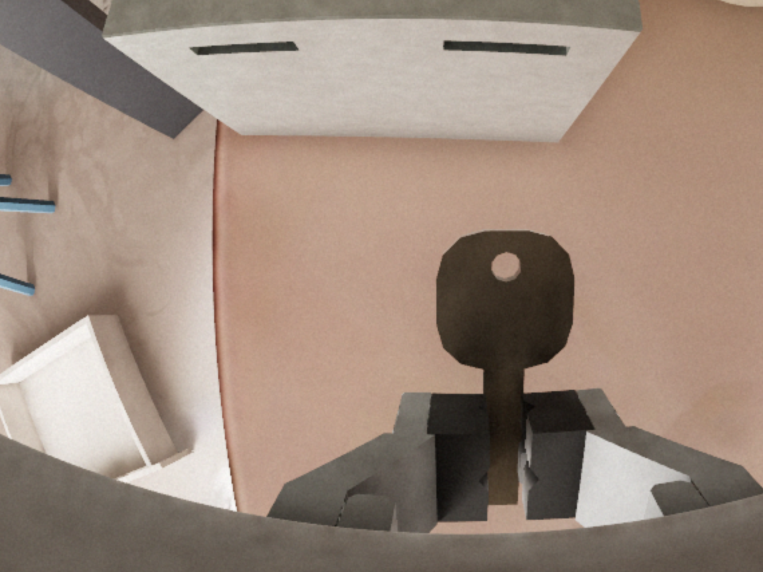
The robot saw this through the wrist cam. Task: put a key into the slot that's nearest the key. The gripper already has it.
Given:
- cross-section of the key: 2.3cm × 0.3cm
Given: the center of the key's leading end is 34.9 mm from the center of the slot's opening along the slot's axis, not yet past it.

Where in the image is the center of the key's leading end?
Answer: x=505, y=229

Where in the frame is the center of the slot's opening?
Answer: x=506, y=47

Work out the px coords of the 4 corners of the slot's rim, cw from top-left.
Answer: x=442, y=40, x=571, y=46, x=566, y=55, x=443, y=50

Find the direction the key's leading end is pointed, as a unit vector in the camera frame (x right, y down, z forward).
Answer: [0.00, -1.00, -0.01]

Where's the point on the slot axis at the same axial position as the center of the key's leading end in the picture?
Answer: x=505, y=231

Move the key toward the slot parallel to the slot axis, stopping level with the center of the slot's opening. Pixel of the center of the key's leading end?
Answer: x=507, y=37

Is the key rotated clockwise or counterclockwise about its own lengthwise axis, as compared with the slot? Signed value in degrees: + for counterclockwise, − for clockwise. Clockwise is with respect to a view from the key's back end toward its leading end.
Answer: 1

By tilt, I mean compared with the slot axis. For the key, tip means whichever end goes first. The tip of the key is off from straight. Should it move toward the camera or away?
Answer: away

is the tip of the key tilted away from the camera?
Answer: no

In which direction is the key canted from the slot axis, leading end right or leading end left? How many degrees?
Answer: Left, 1 deg

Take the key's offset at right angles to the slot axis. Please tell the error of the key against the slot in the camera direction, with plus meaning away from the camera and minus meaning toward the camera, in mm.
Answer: -4 mm

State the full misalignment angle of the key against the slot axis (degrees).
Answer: 11 deg
